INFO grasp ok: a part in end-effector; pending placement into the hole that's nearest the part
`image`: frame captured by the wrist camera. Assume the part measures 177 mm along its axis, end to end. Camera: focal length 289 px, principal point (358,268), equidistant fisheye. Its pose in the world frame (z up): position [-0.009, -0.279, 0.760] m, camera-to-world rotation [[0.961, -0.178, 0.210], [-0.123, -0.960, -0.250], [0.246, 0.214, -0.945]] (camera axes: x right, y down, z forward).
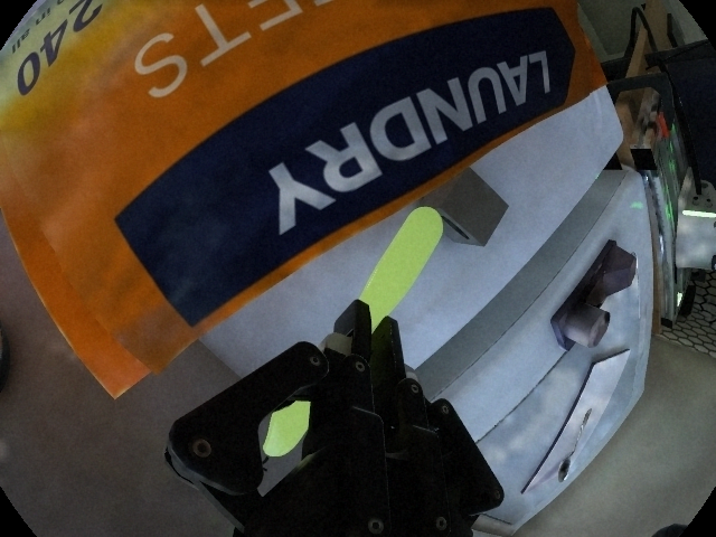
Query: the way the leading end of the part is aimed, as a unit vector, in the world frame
[0.69, 0.72, -0.06]
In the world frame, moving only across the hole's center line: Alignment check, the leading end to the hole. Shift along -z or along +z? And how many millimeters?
-z, 5.8 mm
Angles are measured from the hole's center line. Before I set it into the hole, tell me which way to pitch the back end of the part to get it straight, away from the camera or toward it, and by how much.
Away from the camera by 3°
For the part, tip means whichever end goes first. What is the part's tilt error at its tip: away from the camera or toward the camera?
The tip is off by 3° away from the camera.
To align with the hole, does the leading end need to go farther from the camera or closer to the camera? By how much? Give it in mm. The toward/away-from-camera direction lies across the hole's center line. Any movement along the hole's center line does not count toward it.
Can't tell exactly from this view: somewhere between 8.0 mm farther and 19.0 mm farther. I'd look again from closer, or from another side.
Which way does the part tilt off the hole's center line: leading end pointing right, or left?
left
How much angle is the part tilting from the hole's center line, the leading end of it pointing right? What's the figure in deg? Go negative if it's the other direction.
-2
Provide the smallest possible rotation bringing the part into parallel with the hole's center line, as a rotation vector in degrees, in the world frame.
[2, -2, 0]
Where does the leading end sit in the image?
(435,210)
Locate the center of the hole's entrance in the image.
(455,227)
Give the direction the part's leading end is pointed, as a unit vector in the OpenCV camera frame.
[0.56, -0.83, 0.02]
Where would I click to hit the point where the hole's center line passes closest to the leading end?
(453,231)
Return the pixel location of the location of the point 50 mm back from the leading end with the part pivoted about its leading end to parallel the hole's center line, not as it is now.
(382,286)
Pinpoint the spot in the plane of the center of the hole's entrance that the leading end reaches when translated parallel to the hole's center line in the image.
(437,207)
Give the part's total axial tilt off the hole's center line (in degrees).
3°
